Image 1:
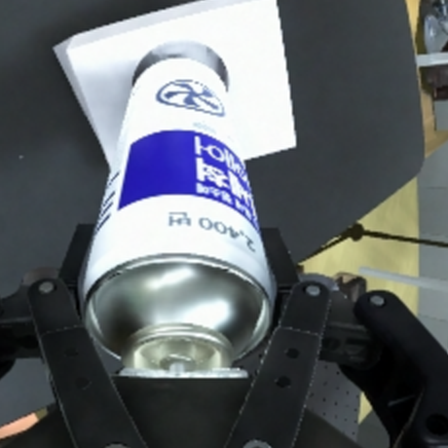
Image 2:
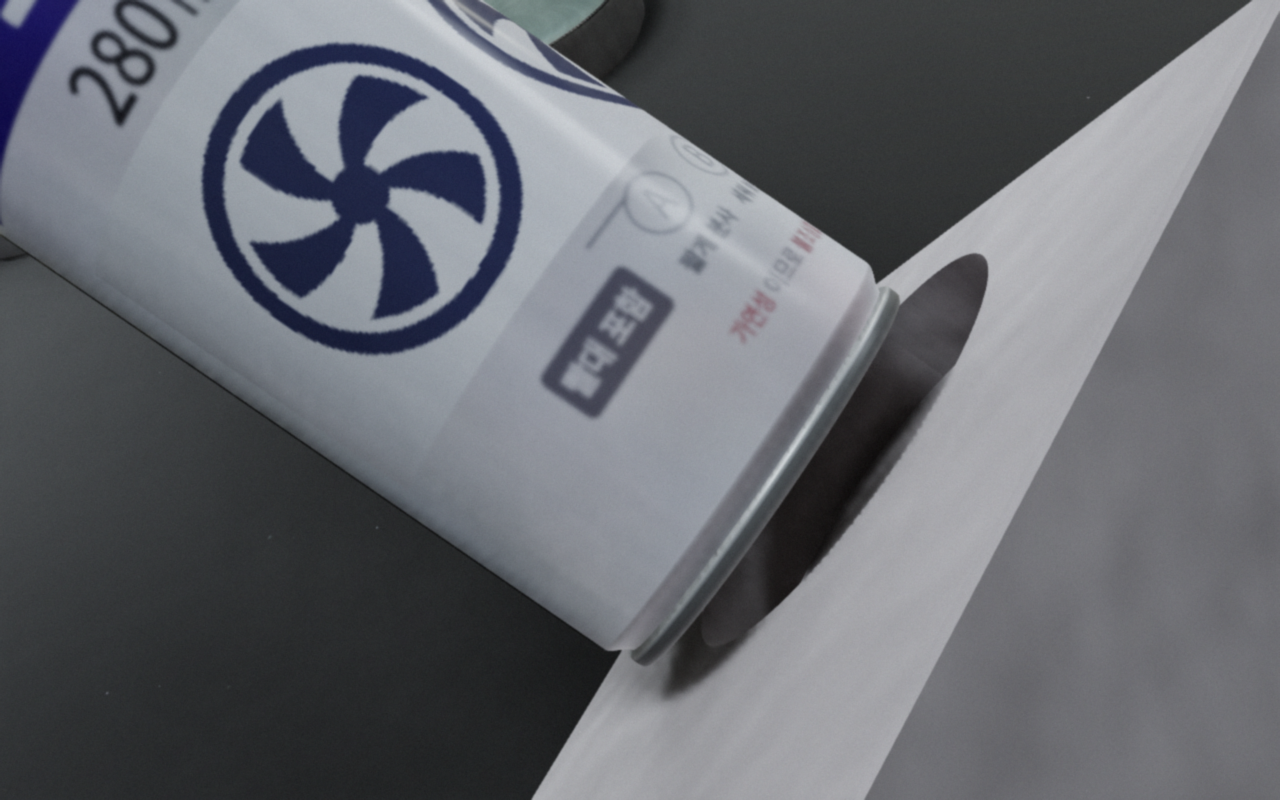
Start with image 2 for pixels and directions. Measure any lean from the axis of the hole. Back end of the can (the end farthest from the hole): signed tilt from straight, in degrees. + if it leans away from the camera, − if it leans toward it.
6°

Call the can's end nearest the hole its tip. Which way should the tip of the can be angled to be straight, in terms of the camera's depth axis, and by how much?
Away from the camera, 6°

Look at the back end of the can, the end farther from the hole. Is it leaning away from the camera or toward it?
Away

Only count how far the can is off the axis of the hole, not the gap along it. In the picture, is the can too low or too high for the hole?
It's too low in the picture.
